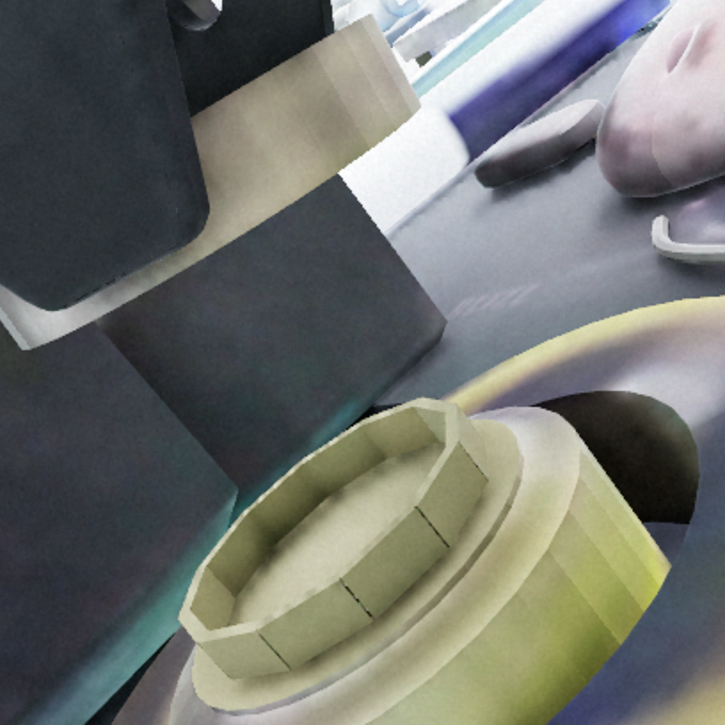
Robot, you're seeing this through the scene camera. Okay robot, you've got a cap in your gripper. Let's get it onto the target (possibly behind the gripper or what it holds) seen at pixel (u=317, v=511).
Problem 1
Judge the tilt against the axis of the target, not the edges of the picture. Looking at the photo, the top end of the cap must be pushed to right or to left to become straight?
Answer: left
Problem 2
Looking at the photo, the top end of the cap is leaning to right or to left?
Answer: right
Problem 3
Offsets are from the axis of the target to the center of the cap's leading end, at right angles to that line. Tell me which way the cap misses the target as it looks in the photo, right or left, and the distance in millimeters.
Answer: Right, 10.0 millimeters
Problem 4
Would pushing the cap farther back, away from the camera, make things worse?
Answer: No
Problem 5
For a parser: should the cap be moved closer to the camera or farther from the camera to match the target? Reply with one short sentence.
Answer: It should be moved farther from the camera.
